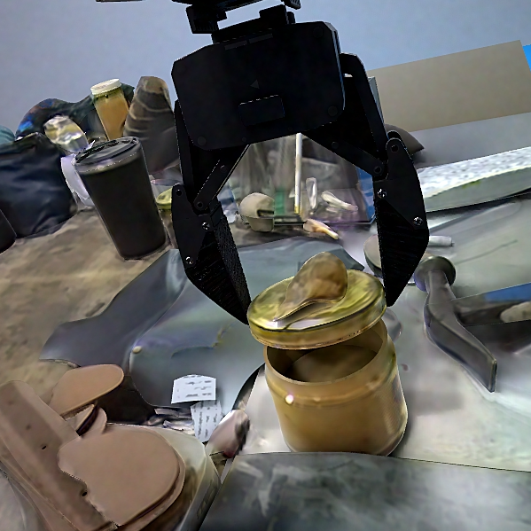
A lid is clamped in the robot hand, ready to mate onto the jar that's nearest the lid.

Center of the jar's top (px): (323,339)
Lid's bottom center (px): (316,312)
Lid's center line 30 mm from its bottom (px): (307,267)
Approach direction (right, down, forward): [0.25, 0.83, 0.50]
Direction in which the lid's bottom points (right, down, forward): [0.23, 0.90, 0.37]
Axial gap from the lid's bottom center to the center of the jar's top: 21.3 mm
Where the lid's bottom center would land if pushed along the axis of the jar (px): (323,339)
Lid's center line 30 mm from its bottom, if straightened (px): (306,271)
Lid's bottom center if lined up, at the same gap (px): (316,312)
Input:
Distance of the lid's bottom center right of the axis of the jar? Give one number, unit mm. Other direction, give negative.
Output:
0.1
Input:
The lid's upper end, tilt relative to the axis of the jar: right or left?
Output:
Right
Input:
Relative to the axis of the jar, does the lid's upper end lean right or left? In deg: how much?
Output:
Right, 2°
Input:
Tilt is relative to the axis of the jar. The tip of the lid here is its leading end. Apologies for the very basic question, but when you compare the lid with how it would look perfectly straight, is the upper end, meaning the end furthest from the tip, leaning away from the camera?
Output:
Yes
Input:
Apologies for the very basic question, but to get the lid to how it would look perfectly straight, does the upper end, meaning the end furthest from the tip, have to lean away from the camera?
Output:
No
